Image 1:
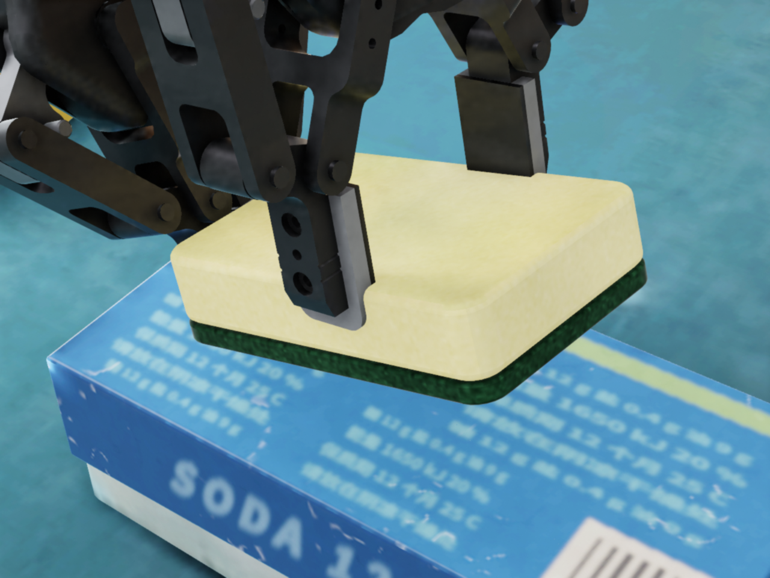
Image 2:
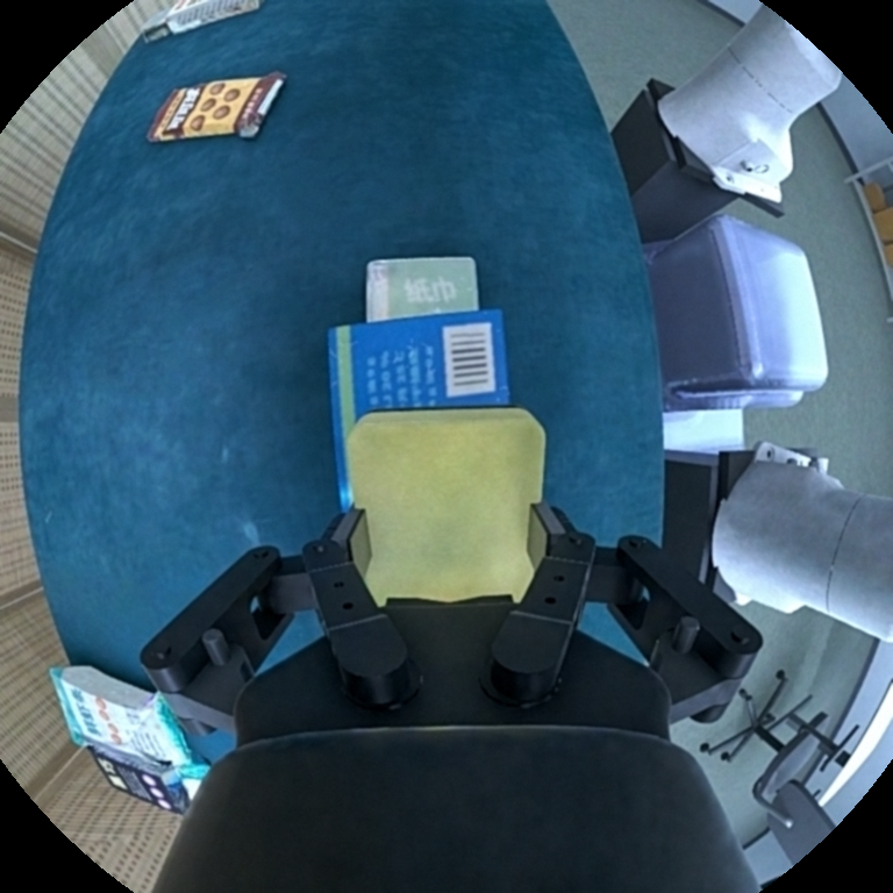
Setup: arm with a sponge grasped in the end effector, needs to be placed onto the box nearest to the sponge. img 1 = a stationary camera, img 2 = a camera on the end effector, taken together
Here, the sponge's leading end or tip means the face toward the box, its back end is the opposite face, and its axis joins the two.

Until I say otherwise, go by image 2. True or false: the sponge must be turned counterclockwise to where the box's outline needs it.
True
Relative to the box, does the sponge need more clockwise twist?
No.
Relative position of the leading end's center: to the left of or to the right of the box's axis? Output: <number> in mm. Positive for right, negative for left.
6.5
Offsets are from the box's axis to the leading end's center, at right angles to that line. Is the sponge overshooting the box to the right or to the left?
right
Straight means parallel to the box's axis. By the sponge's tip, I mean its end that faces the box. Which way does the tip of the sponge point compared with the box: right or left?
Right
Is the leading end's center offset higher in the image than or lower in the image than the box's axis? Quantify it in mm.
0.5 mm higher
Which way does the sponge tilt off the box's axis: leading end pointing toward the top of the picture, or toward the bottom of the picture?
up
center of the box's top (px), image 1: (435, 399)
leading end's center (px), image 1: (413, 308)
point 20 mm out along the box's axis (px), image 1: (432, 346)
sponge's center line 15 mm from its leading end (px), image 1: (402, 259)
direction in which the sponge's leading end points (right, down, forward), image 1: [0.22, 0.89, 0.41]
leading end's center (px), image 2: (448, 521)
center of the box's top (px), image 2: (430, 506)
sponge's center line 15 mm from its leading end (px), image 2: (449, 538)
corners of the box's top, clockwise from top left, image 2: (327, 320), (502, 308), (520, 655), (368, 672)
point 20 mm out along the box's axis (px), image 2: (432, 514)
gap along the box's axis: 38.3 mm
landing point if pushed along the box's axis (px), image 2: (441, 504)
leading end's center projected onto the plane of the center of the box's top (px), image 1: (422, 412)
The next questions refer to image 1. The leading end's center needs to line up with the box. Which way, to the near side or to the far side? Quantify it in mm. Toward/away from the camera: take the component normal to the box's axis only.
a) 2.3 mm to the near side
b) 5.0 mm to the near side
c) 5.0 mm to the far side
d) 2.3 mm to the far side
c
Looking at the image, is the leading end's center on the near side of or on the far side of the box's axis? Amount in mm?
5.0 mm to the near side
